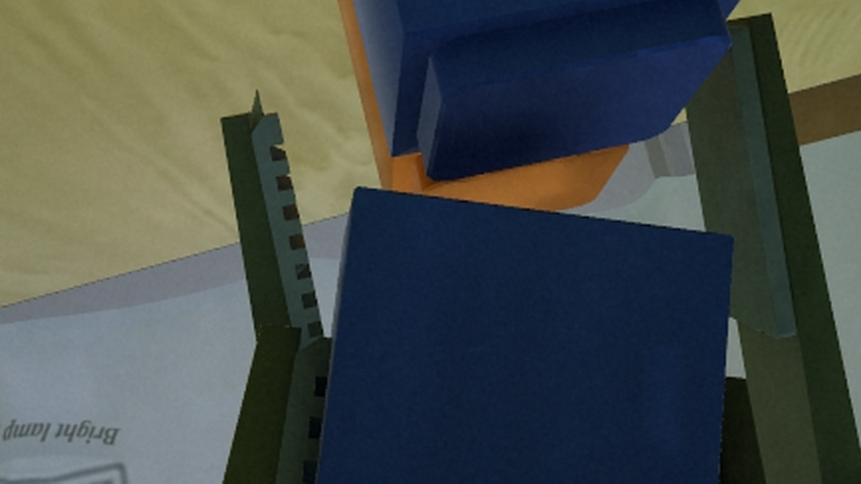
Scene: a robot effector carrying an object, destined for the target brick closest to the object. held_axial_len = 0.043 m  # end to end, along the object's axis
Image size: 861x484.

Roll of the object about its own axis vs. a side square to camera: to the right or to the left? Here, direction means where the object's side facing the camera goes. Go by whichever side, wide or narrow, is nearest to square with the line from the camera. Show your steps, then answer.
Across its leading end, its midline runs from [348, 215] to [676, 257]
Square to the camera, that would run from [349, 219] to [682, 253]
So it's rolled about 9° to the right
So: right
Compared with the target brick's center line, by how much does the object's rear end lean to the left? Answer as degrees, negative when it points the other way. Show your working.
Leading end at [515, 236]
20 mm back along its center line: [493, 449]
If it were straight, that would be at [570, 444]
The difference has a component of 75.9 px to the left
At about 10.87 px/mm, that's 75.9 / 10.87 = 7.0 mm
Its rear end leans asin(7.0 / 20) = 20° that way, so its leading end points to the right
So: 20
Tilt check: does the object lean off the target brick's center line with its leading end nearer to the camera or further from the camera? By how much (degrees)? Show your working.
If it were straight, the object would be seen about 78° from end-on
It's seen about 81° from end-on
Its rear end leans 81 - 78 = 3° further from the camera, so its leading end points nearer to the camera
So: nearer, 3°
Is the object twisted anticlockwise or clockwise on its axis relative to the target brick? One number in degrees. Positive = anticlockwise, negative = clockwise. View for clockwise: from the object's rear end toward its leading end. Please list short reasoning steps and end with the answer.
Across its leading end, its midline runs from [348, 215] to [676, 257]
Matched to the target brick, that would run from [348, 216] to [677, 256]
So it's rolled about 2° clockwise
So: -2
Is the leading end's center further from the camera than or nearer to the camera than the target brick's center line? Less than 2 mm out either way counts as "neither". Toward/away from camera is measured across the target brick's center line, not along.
neither
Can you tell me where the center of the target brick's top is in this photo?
[569, 118]
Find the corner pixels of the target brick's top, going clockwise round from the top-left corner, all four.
[443, 91], [746, 33], [664, 138], [423, 188]
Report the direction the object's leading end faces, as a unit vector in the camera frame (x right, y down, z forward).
[0.10, -0.98, 0.18]
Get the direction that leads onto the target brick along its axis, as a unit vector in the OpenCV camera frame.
[-0.24, -0.94, 0.25]
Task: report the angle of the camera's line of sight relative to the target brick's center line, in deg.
73°
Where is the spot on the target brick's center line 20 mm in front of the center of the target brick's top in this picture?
[626, 318]
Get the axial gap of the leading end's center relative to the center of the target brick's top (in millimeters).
9.5 mm
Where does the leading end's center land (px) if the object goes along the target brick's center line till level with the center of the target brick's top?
[491, 144]
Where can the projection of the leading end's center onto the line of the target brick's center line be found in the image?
[596, 211]
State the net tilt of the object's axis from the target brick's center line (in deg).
21°
